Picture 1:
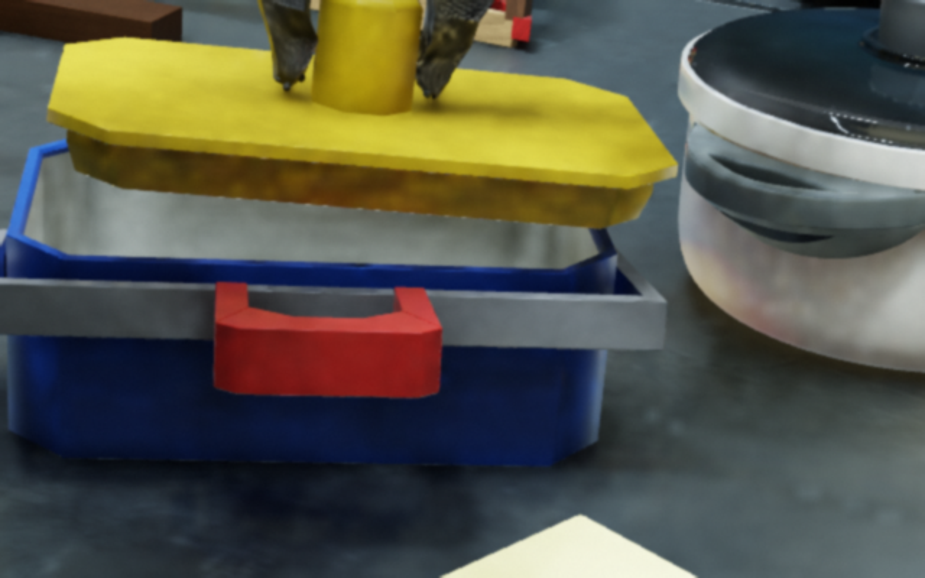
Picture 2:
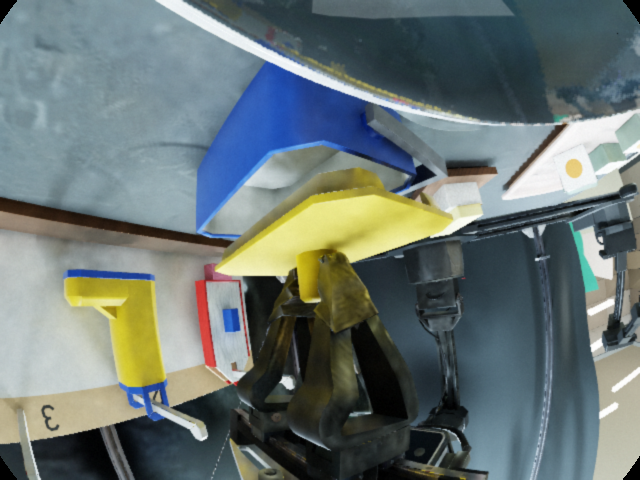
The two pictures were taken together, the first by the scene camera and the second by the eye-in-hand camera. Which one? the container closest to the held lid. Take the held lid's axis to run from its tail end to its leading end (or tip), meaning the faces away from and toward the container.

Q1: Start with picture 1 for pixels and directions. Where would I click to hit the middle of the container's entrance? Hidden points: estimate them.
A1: (312, 198)
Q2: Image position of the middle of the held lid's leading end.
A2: (353, 162)
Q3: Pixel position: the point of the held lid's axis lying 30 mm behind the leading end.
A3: (369, 19)
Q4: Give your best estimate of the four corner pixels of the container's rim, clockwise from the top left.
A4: (44, 134), (562, 153), (613, 270), (14, 252)
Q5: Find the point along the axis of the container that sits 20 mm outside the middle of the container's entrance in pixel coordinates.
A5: (316, 108)
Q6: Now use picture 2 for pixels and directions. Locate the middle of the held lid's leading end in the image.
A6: (314, 229)
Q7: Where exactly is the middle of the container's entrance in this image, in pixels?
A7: (289, 211)
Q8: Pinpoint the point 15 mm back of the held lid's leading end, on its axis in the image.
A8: (317, 258)
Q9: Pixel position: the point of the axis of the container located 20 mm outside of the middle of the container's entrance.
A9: (293, 249)
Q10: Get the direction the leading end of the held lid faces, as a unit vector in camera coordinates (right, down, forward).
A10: [-0.12, -0.96, 0.27]
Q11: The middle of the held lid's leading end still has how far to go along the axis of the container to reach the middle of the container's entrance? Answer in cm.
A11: 1.14 cm
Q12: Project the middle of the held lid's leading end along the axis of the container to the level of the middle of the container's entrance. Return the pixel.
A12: (311, 208)
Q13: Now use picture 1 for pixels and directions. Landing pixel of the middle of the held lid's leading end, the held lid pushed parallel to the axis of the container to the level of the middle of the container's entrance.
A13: (350, 214)
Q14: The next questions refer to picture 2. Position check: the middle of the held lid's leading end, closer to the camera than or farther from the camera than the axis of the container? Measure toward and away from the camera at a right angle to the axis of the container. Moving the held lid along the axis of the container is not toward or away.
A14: closer
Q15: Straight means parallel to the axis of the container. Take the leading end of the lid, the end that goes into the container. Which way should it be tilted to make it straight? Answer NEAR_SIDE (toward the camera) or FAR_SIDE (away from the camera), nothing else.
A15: NEAR_SIDE
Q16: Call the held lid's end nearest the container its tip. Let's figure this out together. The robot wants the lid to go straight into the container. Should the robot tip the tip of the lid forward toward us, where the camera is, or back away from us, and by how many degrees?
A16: Forward toward us, 5 degrees.
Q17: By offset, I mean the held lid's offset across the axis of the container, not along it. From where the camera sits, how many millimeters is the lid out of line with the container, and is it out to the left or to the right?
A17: 11.7 mm, to the right
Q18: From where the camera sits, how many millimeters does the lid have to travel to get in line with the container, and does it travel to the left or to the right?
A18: 11.7 mm, to the left
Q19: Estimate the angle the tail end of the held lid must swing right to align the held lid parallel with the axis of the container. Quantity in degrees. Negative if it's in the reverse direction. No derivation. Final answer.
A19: 1
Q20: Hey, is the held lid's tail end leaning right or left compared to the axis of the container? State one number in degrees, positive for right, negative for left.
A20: -1
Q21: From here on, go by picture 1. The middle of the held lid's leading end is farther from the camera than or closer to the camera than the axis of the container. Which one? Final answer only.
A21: closer
